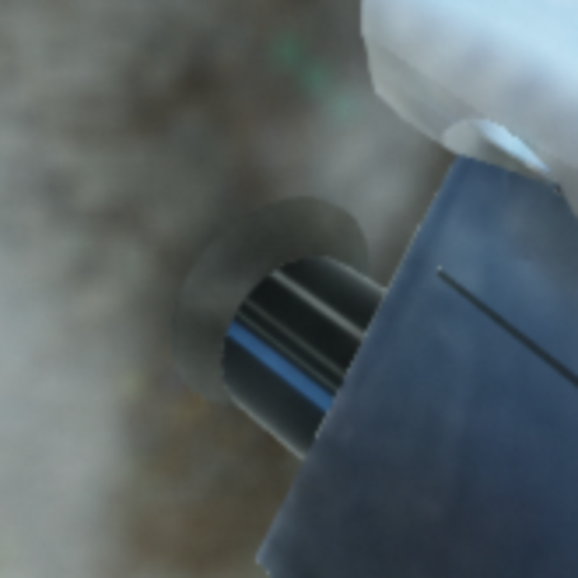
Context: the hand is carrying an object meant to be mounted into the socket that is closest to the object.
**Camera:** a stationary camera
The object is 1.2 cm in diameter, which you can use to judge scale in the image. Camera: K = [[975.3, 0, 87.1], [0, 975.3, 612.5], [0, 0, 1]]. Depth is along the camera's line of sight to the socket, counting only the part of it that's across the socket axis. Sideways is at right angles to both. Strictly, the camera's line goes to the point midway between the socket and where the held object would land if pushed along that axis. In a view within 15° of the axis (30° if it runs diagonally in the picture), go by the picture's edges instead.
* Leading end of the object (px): [288, 336]
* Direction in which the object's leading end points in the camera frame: [-0.45, -0.61, 0.66]
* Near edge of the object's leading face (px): [244, 293]
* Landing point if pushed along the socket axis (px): [265, 313]
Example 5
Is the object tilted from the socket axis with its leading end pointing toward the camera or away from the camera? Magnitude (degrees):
Toward, 2°
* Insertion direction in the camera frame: [-0.36, -0.67, 0.64]
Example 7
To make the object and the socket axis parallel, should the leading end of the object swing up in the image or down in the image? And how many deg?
Up, 6°
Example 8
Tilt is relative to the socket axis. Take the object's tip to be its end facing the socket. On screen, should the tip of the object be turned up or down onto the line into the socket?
up
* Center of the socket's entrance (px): [271, 308]
